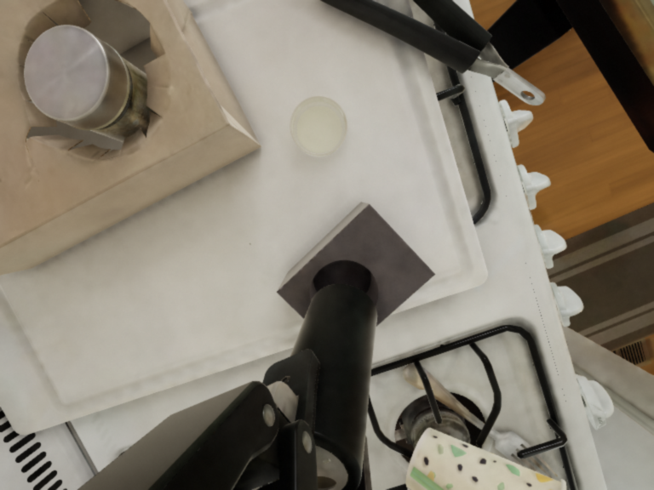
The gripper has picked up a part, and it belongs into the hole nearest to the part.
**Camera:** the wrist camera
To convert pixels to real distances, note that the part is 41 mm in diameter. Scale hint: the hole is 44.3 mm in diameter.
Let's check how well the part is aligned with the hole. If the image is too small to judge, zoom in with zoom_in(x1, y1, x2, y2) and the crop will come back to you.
zoom_in(220, 220, 460, 460)
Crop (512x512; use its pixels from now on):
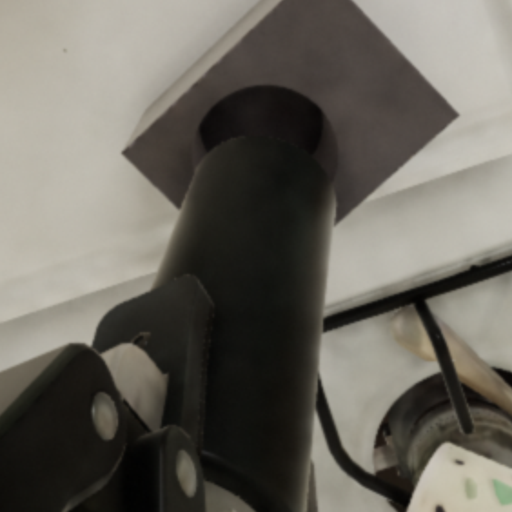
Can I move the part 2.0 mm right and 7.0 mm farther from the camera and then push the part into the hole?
Not yet. That move goes the wrong way. Tilt the part's rear end 12° right and 14° closer to the camera, pivoting on its leading end. Move the part 2.0 mm right and 7.0 mm closer to the camera. Then push it straight in.
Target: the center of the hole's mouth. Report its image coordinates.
[265, 156]
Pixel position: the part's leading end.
[262, 197]
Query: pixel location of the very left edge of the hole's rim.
[192, 164]
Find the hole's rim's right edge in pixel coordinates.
[338, 148]
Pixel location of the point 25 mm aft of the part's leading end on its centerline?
[248, 256]
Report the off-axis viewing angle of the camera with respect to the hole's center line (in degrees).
18
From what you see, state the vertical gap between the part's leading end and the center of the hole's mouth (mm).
15.0
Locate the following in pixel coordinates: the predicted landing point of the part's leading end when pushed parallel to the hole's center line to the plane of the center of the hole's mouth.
[261, 179]
